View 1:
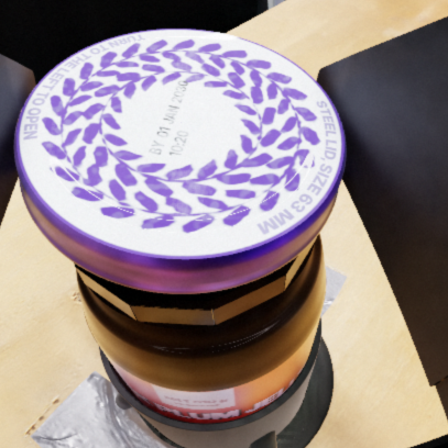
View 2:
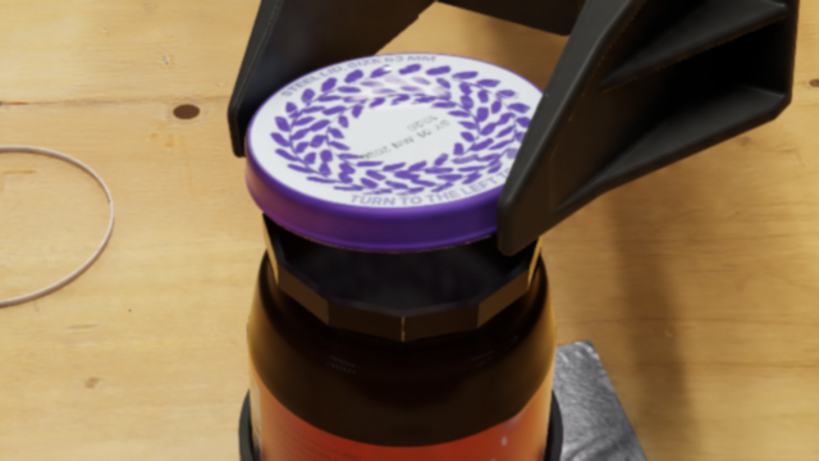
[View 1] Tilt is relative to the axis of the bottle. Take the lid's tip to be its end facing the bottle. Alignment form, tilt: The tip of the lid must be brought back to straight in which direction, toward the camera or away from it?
The tip must be brought back 5° toward the camera.

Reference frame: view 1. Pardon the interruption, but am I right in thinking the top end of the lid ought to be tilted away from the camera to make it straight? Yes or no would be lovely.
Yes

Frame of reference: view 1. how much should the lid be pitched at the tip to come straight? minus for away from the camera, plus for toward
+5°

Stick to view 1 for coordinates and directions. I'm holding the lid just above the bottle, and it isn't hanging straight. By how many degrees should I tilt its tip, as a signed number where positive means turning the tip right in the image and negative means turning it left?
8°
